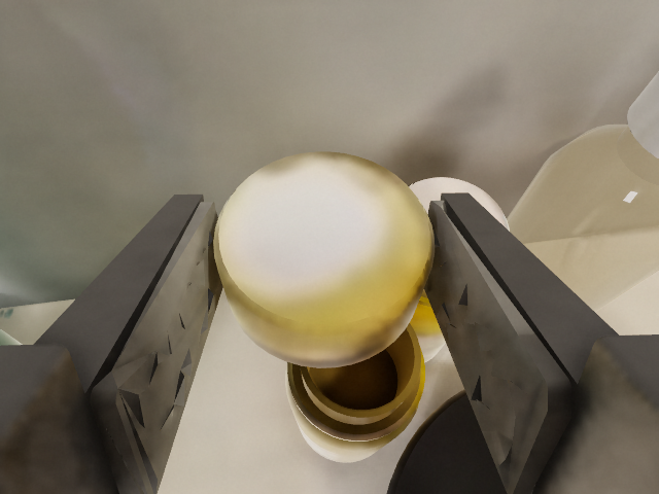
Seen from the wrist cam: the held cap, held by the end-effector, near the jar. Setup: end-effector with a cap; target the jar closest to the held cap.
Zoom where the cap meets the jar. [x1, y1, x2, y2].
[70, 124, 440, 494]
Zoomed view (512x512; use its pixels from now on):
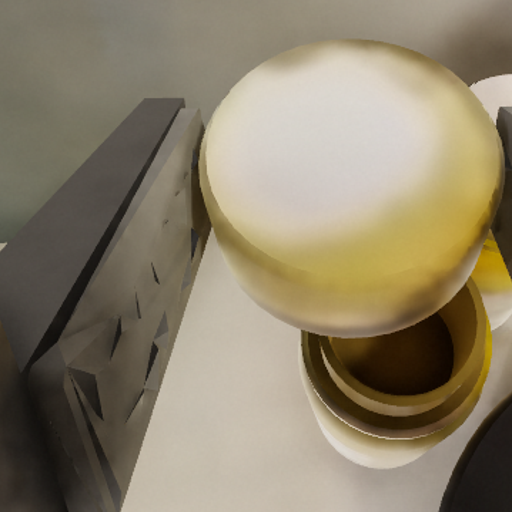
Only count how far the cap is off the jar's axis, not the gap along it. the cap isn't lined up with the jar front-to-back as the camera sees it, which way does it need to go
forward, toward the camera
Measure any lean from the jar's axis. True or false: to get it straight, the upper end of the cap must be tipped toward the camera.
True
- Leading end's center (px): [351, 211]
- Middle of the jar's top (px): [401, 316]
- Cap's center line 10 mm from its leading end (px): [352, 166]
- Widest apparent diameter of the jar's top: 173 px
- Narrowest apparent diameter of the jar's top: 165 px
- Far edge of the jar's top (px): [408, 237]
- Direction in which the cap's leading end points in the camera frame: [-0.03, 0.55, 0.84]
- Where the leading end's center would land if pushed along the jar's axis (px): [351, 281]
